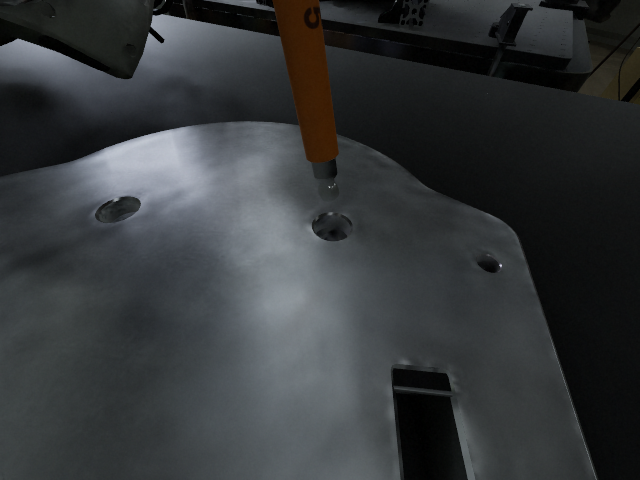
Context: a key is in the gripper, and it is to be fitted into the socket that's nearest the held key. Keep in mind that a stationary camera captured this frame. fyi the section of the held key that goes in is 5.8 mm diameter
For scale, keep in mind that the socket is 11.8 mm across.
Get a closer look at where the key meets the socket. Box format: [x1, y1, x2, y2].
[230, 100, 440, 310]
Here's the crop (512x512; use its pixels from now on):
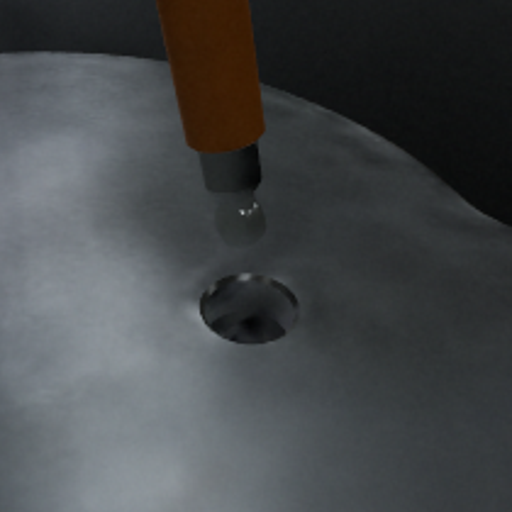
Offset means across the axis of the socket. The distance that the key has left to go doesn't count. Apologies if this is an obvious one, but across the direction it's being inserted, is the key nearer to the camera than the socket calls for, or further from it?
nearer
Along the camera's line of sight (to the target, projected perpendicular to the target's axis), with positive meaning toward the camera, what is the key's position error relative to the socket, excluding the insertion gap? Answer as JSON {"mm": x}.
{"mm": 5.6}
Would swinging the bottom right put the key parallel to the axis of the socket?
No
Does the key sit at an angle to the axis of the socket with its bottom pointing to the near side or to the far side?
Near side
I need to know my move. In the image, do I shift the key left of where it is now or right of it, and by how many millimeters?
Right of it, 1.4 mm
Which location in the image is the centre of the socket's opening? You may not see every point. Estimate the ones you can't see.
(249, 307)
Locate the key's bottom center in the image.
(243, 239)
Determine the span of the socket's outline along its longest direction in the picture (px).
91 px
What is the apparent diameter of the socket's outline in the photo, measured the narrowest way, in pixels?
63 px
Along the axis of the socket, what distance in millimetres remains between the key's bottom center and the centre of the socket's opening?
15.7 mm
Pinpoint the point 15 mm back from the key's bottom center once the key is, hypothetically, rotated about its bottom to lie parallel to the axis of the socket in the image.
(252, 106)
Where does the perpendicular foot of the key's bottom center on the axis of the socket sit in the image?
(258, 208)
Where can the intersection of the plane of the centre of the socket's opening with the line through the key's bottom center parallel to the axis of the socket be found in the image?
(236, 338)
